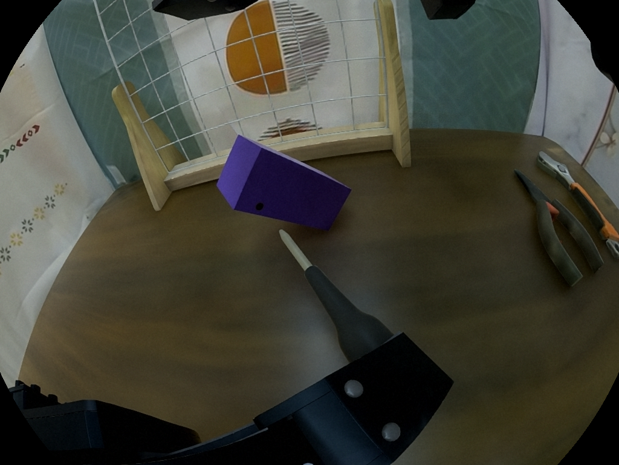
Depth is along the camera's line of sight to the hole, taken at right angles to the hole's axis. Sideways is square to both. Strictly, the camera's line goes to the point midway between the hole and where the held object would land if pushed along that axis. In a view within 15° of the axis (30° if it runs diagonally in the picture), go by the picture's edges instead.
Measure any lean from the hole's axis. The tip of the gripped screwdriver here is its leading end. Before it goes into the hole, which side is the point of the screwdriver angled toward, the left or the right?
It's angled toward the right.
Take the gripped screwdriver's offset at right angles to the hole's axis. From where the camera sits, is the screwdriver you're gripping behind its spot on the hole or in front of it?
Behind
